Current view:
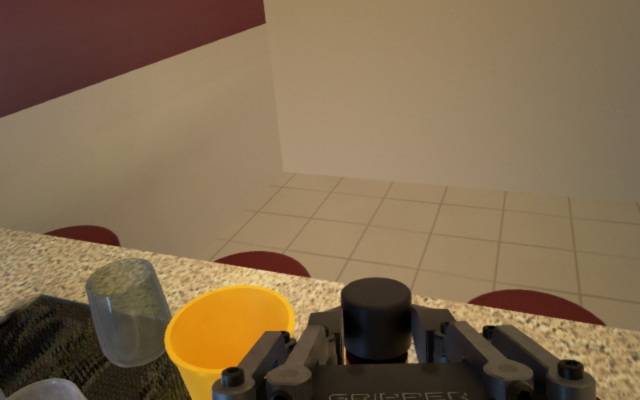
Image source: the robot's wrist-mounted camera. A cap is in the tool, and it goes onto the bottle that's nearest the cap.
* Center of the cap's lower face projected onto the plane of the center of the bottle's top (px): (377, 346)
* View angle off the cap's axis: 58.3°
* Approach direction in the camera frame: [0.07, 0.89, 0.45]
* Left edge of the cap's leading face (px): (342, 339)
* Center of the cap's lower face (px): (376, 339)
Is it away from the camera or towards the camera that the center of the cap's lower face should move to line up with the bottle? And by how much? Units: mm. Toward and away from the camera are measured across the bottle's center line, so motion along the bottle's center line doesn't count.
Towards, 2.0 mm
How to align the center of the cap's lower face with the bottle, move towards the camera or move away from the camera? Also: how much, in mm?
Towards, 2.0 mm
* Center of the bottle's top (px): (376, 350)
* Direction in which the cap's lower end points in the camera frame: [0.05, 0.96, 0.27]
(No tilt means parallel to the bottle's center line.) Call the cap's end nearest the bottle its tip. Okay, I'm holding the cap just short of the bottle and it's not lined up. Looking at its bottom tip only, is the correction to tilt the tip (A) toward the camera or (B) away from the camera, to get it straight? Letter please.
B
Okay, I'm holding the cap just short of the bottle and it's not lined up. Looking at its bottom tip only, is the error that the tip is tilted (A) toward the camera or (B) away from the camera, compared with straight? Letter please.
A
